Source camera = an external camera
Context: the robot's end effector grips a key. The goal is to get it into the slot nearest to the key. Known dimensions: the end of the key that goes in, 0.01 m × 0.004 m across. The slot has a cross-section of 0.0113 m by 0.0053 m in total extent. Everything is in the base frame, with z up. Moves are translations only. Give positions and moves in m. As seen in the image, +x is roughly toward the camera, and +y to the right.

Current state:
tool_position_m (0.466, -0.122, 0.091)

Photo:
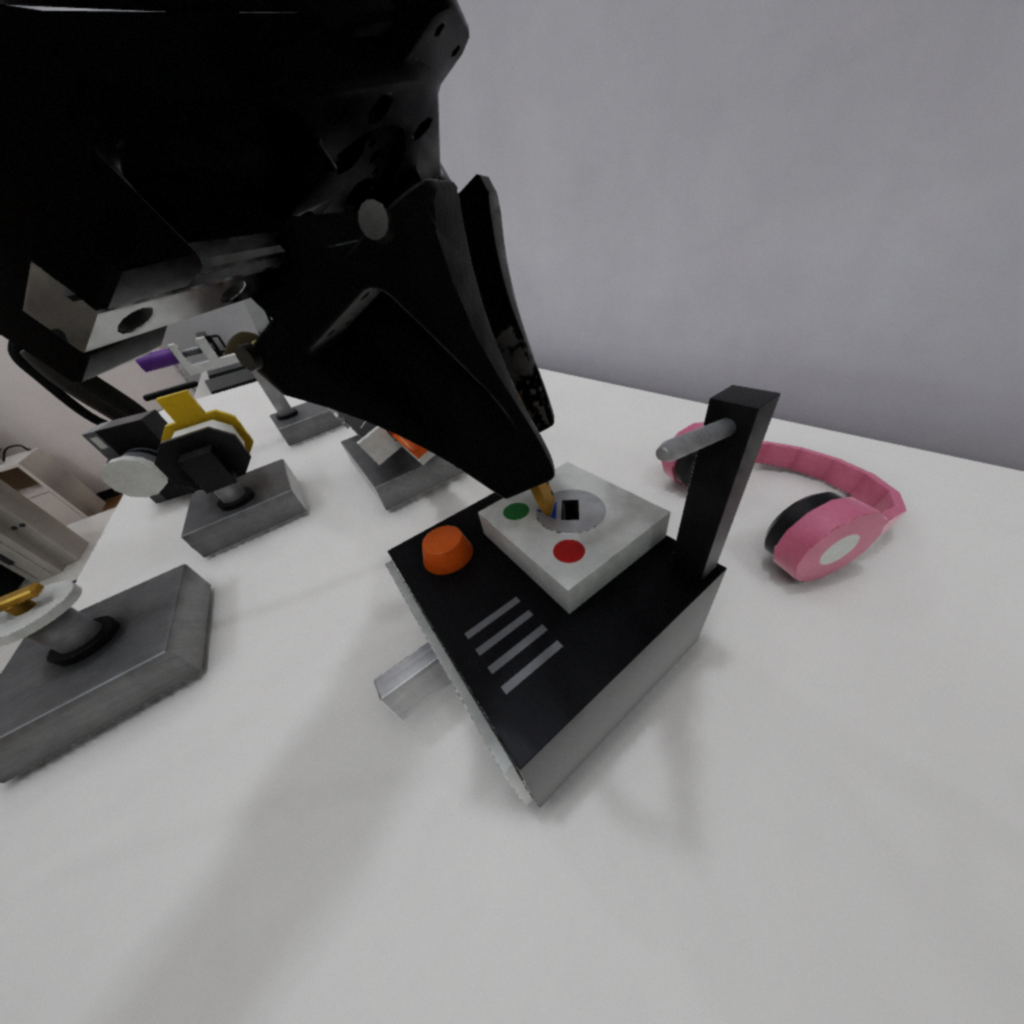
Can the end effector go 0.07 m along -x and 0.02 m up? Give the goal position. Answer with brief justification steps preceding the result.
Now at (0.466, -0.122, 0.091)
Move by (-0.070, 0.000, 0.020)
x: 0.466 - 0.070 = 0.396
y: -0.122 + 0.000 = -0.122
z: 0.091 + 0.020 = 0.111
Answer: (0.396, -0.122, 0.111)
